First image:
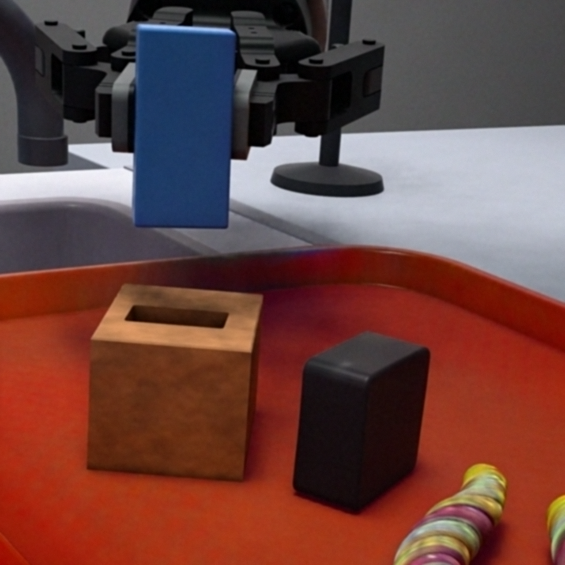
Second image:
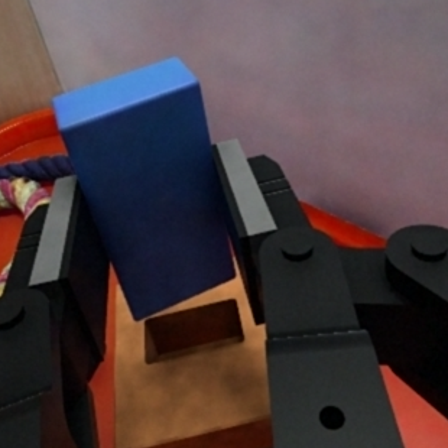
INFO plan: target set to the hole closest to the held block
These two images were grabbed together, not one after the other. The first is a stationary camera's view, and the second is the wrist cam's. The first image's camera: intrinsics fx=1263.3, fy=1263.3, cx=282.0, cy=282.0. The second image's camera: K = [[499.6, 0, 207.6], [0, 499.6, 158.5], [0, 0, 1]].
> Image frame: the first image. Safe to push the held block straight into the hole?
No. Twist the held block 14° clockwise, as seen from its back end. Shift the held block 1 mm right and 6 mm to the near side. Then push it straight in.
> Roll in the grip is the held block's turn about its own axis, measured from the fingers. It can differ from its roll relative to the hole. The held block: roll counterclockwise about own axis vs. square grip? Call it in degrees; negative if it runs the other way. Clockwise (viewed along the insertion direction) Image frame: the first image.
+13
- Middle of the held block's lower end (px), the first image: (179, 223)
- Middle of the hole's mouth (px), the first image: (177, 316)
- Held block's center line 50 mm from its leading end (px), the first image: (186, 64)
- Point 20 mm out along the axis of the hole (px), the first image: (180, 256)
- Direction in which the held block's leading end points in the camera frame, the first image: [-0.07, 0.96, 0.28]
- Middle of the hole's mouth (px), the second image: (192, 330)
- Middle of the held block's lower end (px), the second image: (179, 281)
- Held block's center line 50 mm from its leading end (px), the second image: (132, 131)
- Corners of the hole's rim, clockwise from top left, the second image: (143, 319), (235, 297), (246, 341), (145, 365)
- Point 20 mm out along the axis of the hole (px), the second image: (179, 289)
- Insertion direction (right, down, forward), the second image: [0.18, 0.80, 0.58]
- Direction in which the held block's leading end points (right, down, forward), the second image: [0.17, 0.80, 0.57]
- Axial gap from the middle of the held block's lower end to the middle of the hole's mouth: 29 mm
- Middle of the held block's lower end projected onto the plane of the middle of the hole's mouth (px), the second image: (198, 343)
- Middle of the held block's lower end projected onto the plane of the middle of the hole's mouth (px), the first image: (175, 311)
